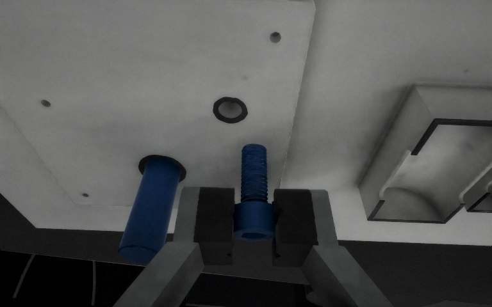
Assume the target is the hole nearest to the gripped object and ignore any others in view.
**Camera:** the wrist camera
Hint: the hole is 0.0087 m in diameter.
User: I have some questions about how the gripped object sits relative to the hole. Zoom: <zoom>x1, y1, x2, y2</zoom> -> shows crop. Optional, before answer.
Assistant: <zoom>180, 100, 360, 280</zoom>
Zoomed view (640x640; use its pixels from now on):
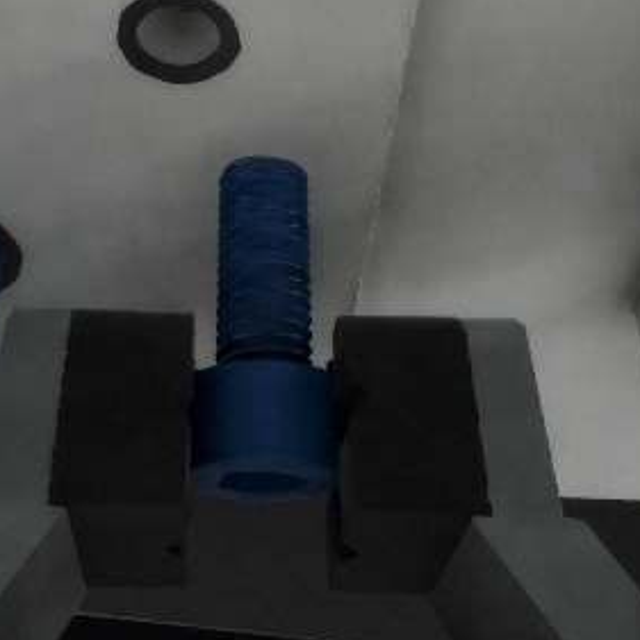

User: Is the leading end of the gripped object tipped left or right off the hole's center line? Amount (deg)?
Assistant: left, 1°

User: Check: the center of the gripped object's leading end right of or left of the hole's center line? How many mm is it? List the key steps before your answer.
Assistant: Leading end at [263, 176], hole at [178, 39]
Gap along the axis ≈ 19.2 mm
Pushed straight in, it lands at [265, 42]
Its miss has a component of 86.9 px right
Scale that way ≈ 9.54 px/mm
Offset = 86.9 / 9.54 = 9.1 mm
Answer: right, 9.1 mm

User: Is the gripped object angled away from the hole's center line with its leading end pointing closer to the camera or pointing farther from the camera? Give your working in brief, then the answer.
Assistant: Leading end at [263, 176]
20 mm back along its center line: [262, 381]
If it were straight, that would be at [262, 358]
The difference has a component of 27.3 px farther from the camera
At about 6.72 px/mm, that's 27.3 / 6.72 = 4.1 mm
Its tail end leans asin(4.1 / 20) = 12° that way, so its leading end points closer to the camera
Answer: closer

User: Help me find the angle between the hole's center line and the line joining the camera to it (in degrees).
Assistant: 40°

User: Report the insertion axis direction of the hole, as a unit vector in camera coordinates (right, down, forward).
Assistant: [0.03, -0.74, 0.67]

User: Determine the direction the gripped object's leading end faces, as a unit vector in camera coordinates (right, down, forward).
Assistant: [0.02, -0.86, 0.51]

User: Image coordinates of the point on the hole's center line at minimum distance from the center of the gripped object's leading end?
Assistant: [165, 172]
